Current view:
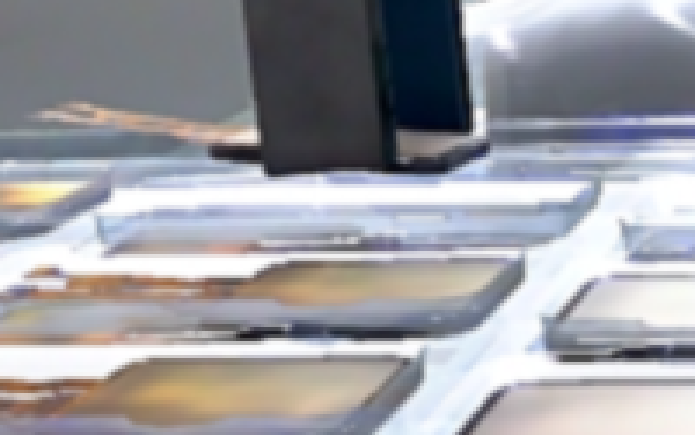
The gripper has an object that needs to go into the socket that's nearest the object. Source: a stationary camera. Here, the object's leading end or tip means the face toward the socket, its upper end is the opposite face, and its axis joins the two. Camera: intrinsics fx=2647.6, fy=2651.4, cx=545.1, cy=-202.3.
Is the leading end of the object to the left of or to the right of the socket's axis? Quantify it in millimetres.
0.7 mm right
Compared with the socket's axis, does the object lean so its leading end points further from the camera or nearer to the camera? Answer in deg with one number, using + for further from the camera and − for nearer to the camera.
-2.3
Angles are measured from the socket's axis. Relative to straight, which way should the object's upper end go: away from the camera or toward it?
Its upper end should go toward the camera.
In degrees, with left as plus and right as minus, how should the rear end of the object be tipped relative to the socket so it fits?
+5.6°
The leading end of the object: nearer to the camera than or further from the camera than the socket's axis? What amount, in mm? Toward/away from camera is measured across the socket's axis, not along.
Unclear from this view: somewhere between 2.0 mm nearer and 10.0 mm further. I'd look again from closer, or from another side.
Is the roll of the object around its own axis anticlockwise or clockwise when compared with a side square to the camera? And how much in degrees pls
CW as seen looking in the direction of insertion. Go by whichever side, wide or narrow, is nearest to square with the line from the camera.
17.3 degrees clockwise
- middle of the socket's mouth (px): (349, 192)
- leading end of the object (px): (352, 155)
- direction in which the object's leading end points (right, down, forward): [-0.04, 1.00, 0.00]
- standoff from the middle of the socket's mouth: 5.0 mm
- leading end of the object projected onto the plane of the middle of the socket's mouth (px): (353, 187)
